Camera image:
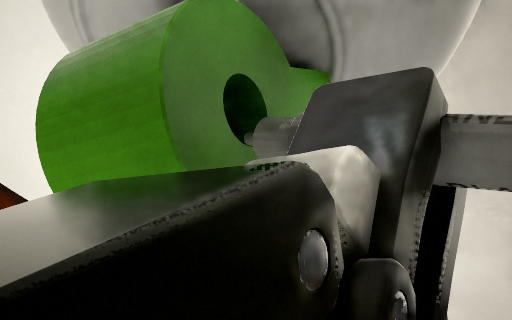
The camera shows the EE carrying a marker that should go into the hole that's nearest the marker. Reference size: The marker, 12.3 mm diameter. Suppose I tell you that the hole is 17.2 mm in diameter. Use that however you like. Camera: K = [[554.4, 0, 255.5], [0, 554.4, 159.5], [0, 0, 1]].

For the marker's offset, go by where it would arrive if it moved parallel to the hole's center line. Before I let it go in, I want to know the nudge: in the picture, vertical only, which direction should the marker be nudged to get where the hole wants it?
Up

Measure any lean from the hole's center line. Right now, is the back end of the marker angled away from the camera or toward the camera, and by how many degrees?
Toward the camera, 11 degrees

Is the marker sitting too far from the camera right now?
No

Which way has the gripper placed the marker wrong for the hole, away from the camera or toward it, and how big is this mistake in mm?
Toward the camera, 8.0 mm.

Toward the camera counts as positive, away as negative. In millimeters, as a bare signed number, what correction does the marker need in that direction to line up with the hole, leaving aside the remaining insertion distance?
-8.0

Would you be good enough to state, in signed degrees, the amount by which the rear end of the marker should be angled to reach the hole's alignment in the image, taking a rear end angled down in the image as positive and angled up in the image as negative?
-11°
